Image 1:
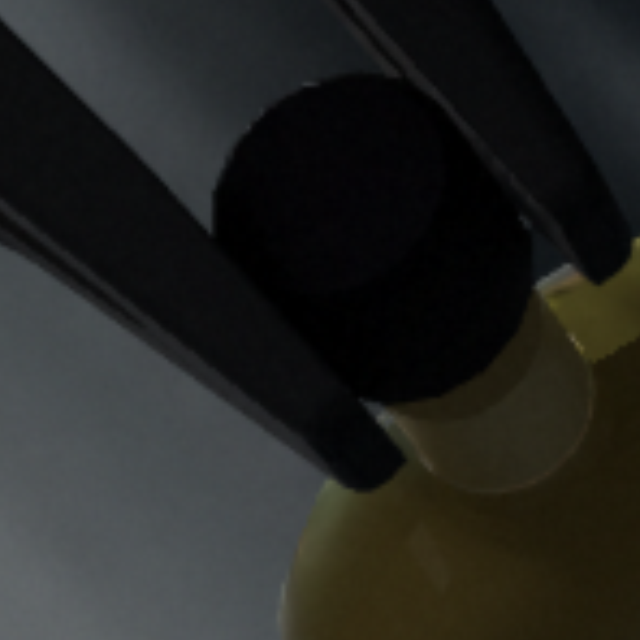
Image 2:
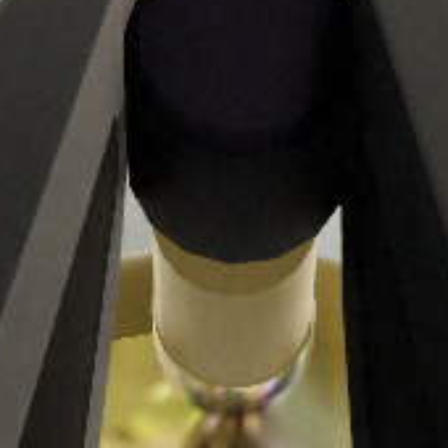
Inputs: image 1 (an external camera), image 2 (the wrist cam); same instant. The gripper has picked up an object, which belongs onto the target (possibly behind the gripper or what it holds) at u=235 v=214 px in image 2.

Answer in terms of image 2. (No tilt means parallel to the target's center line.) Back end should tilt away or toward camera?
away
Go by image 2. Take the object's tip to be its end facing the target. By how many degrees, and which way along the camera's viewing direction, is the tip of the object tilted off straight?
3° away from the camera
